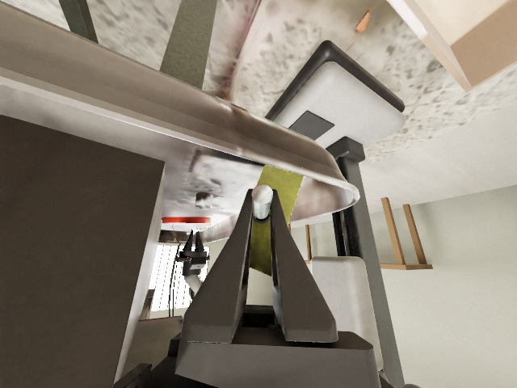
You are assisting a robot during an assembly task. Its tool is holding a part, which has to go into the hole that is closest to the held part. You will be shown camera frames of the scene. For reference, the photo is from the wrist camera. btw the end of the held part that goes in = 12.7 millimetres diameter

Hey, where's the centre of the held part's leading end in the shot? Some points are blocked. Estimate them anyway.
(261, 212)

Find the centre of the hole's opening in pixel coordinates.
(261, 213)

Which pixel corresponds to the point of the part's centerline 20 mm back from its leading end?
(261, 204)

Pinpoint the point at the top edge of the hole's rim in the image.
(261, 205)

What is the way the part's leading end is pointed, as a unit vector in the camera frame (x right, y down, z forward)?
[0.00, 0.39, 0.92]

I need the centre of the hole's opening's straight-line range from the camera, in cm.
14.9 cm

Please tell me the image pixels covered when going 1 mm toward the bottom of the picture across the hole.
1.1

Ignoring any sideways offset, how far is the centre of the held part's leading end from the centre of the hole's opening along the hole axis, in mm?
Can't tell exactly from nearly end-on: about 0 to 9 mm. A look from the side would settle it.

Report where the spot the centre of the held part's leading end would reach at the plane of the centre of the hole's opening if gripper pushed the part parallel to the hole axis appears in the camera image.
(261, 213)

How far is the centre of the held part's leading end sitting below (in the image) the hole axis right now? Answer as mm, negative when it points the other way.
-0.1

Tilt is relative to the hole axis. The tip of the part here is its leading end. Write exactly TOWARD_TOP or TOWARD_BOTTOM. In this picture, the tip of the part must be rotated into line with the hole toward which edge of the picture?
TOWARD_TOP

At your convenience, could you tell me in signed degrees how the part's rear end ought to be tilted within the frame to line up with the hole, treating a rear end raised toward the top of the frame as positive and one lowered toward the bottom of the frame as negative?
-2°

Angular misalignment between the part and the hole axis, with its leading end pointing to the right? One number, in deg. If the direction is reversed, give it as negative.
-5

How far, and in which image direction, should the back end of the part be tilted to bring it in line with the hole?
5° to the left
